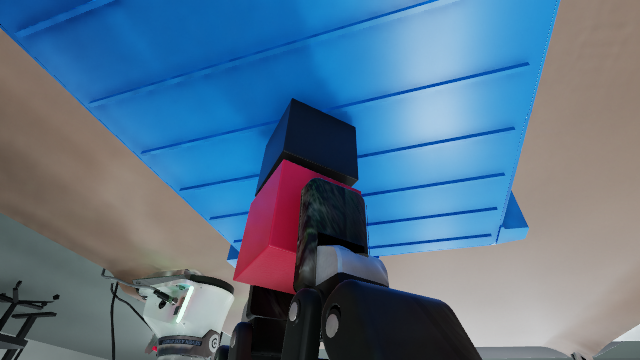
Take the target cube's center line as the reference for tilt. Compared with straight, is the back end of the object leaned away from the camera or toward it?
Away from the camera
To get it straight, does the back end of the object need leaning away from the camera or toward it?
Toward the camera
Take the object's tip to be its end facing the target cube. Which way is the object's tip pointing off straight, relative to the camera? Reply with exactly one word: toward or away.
toward
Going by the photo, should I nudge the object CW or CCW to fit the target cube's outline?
Nudge it 2° CCW.
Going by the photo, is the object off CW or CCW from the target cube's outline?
It's off 2° CW.
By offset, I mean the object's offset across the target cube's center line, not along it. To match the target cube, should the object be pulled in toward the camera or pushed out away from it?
Pushed out
